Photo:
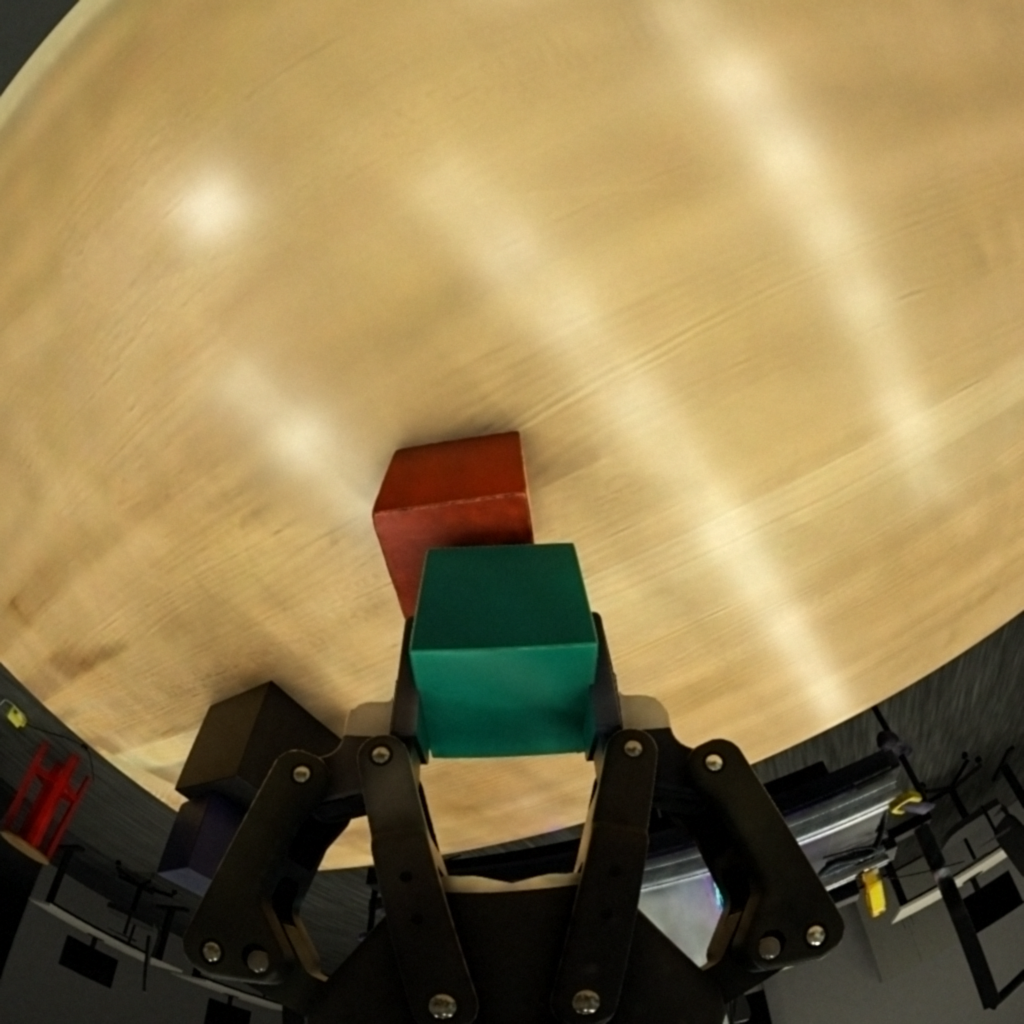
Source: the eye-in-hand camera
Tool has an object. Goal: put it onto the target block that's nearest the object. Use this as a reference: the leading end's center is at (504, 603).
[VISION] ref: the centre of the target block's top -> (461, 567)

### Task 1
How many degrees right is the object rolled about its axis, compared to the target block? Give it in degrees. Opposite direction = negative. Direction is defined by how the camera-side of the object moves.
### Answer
+6

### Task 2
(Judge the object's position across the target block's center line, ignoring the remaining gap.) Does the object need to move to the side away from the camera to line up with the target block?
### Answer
No

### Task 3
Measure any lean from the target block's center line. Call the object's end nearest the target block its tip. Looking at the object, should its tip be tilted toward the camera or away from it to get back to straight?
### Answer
toward

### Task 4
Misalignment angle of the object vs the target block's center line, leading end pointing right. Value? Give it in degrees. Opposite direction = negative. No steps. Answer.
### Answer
0

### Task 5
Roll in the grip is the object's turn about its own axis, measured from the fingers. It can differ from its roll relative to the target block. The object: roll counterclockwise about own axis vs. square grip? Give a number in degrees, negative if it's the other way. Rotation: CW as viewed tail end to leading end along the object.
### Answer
+2
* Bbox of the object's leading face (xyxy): [425, 540, 576, 656]
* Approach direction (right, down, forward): [-0.02, -0.51, 0.86]
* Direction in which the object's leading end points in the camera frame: [-0.03, -0.49, 0.87]

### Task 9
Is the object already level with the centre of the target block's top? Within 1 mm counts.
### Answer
No
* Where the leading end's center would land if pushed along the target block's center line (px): (503, 581)
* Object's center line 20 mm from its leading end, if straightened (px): (505, 648)
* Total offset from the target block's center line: 15.2 mm
